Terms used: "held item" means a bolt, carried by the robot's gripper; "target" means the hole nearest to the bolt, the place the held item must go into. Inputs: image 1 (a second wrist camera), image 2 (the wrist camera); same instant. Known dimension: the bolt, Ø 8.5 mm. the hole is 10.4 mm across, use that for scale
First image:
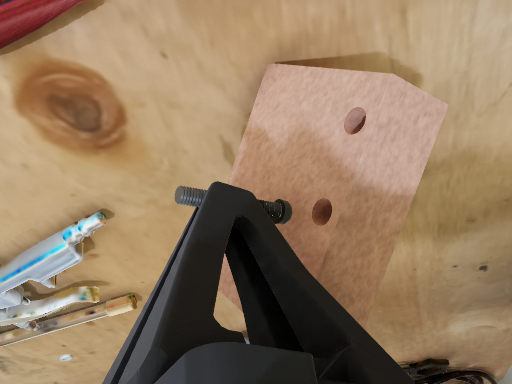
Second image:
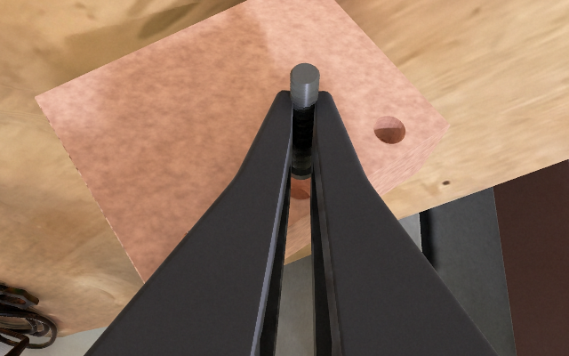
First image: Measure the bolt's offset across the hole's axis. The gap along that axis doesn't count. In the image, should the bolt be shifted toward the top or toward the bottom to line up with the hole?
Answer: Toward the top

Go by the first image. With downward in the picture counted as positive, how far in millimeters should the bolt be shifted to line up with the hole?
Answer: -3.6 mm

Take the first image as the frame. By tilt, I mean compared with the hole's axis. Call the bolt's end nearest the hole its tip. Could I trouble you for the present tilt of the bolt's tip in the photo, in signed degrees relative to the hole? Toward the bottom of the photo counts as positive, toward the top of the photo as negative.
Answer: -4°

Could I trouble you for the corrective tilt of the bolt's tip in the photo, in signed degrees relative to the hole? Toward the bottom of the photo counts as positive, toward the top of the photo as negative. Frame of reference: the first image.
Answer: +4°

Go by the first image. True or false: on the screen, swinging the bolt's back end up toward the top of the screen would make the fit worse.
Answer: False

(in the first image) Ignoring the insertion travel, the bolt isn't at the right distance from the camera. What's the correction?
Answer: Move it farther from the camera.

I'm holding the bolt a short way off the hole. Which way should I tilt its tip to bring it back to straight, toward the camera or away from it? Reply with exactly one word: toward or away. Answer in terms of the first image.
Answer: away

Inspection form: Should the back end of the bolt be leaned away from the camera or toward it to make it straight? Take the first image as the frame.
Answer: The back end should be leaned 3° toward the camera.
